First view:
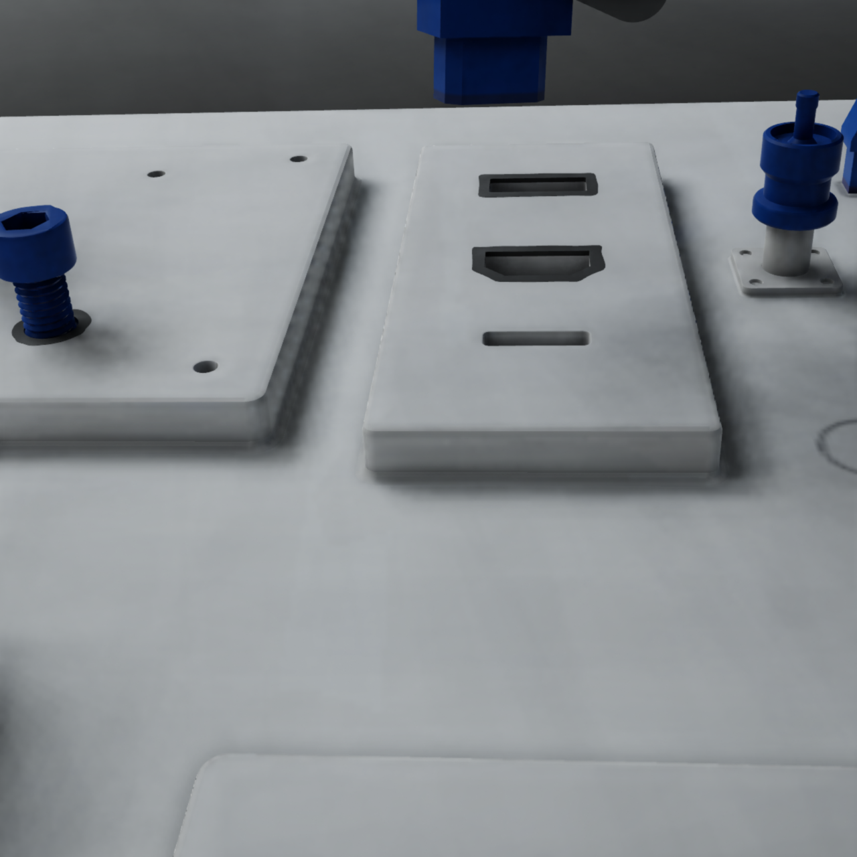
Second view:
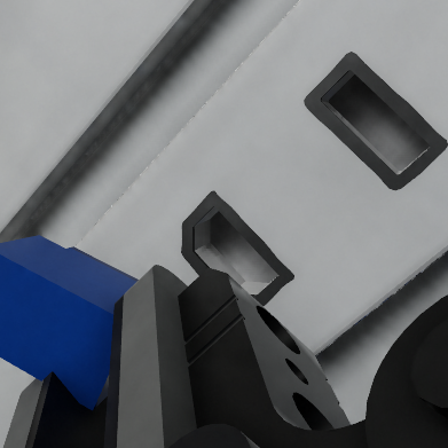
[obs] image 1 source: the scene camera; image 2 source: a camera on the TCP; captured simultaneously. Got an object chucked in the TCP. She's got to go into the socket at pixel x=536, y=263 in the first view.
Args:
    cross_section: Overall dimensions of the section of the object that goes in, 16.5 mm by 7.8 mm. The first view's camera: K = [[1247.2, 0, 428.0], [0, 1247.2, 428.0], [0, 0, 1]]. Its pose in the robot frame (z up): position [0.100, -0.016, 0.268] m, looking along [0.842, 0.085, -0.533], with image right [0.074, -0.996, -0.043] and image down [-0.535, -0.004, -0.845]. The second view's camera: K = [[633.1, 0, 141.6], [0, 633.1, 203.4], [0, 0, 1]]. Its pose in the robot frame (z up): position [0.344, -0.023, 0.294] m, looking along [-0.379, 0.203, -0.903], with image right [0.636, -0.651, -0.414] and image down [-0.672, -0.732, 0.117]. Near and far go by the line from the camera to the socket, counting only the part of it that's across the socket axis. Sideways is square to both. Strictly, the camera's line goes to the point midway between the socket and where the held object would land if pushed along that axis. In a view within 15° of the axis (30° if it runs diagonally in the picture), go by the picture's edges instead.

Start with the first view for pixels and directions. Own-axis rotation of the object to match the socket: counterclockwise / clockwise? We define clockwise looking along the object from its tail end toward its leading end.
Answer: Clockwise

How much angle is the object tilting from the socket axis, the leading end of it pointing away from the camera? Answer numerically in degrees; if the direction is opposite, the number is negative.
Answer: -9.1

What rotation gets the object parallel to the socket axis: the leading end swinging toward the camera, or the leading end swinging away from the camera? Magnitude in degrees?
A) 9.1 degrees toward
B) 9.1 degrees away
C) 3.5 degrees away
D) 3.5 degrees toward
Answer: B

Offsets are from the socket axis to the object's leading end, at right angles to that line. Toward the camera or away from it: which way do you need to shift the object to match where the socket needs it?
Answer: Away

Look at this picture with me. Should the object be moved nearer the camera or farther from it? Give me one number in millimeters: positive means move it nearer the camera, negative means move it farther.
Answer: -7 mm

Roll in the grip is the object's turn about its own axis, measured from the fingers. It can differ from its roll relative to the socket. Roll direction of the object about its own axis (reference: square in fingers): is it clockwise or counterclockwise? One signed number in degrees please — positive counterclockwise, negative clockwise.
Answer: 21.9
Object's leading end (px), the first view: (491, 99)
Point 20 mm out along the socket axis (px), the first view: (537, 153)
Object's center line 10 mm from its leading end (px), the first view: (493, 33)
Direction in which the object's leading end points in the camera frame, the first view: [-0.01, 0.92, 0.40]
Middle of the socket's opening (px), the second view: (227, 256)
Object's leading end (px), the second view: (107, 290)
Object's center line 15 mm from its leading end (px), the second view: (71, 309)
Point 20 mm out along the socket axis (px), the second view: (193, 278)
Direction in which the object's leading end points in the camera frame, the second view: [0.28, -0.04, 0.96]
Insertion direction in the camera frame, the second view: [0.41, -0.12, 0.90]
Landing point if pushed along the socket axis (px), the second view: (178, 253)
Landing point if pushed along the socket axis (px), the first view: (493, 282)

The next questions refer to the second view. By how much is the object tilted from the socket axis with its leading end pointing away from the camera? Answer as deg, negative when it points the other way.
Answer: 9.4

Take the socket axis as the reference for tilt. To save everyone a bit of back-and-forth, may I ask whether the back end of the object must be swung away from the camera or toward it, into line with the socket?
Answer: Away
